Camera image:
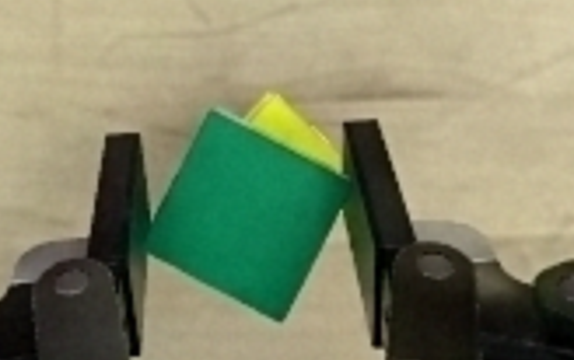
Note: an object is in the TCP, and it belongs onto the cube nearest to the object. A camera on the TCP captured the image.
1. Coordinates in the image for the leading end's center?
(244, 195)
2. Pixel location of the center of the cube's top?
(280, 181)
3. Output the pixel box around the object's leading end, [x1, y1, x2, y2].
[152, 104, 336, 287]
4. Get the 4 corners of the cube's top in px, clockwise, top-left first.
(274, 91), (372, 181), (286, 273), (189, 182)
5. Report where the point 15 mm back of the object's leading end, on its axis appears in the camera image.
(245, 205)
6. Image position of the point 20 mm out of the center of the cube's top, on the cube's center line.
(286, 192)
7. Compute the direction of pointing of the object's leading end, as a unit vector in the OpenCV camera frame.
[0.04, 0.04, 1.00]
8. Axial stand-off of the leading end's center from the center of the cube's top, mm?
Hard to tell when looking along the axis: probably 5 to 26 mm. A look from the side would settle it.
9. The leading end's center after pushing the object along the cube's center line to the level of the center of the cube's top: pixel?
(243, 188)
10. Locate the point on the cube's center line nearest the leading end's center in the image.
(284, 188)
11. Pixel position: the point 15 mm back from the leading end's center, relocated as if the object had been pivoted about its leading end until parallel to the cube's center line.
(245, 205)
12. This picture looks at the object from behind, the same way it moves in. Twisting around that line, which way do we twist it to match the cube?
Clockwise.
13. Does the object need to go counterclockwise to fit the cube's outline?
No
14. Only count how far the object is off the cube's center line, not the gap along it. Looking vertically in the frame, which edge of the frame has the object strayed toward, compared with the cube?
The bottom edge
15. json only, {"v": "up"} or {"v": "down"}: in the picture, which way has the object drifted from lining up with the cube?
{"v": "down"}
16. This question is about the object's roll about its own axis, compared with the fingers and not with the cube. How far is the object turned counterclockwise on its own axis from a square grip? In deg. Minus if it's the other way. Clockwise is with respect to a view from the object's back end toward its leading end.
-30
